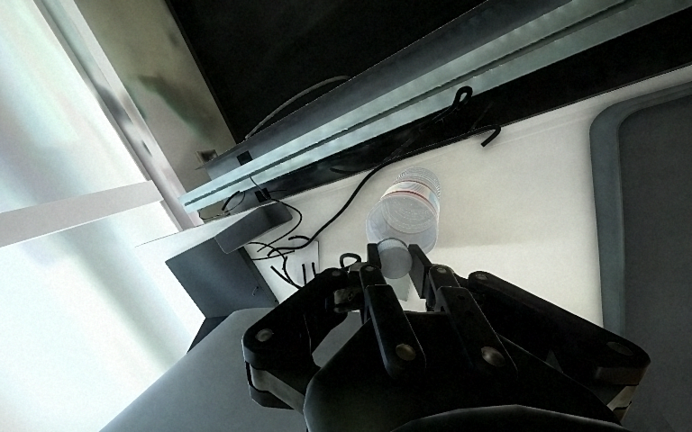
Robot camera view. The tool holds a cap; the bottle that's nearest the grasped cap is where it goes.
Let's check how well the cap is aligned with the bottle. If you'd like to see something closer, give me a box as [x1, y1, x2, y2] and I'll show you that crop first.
[350, 200, 450, 300]
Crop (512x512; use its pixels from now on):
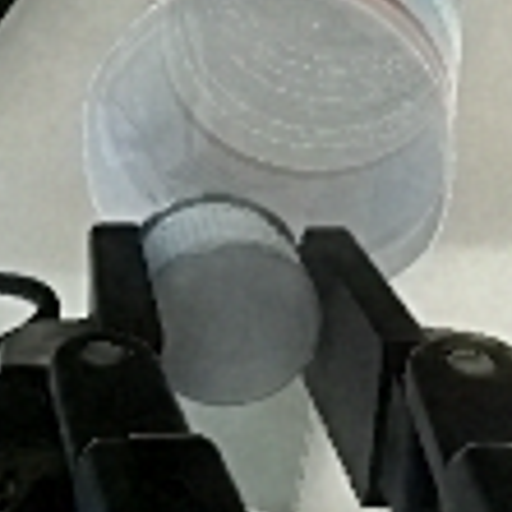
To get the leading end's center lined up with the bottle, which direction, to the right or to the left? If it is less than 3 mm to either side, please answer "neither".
neither
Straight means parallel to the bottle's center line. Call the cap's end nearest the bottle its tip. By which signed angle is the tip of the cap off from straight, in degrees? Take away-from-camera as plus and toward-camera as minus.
+15°
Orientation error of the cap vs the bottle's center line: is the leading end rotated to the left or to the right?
Left
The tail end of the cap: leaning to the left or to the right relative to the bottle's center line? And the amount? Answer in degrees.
17° right
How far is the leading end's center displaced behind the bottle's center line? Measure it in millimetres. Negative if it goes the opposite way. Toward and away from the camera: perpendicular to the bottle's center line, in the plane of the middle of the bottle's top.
-0.1
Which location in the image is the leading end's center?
[210, 276]
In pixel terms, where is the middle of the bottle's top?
[220, 248]
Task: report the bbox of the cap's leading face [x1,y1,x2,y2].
[119, 190, 303, 359]
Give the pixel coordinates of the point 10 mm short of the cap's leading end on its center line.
[221, 306]
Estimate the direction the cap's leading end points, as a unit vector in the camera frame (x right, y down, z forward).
[0.04, -0.25, 0.97]
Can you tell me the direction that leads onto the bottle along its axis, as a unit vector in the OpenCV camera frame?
[0.38, -0.38, 0.84]
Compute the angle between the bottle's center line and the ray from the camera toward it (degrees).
33
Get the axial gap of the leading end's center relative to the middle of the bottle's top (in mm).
8.4
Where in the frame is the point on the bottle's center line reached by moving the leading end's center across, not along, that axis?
[209, 276]
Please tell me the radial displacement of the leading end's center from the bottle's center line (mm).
0.2
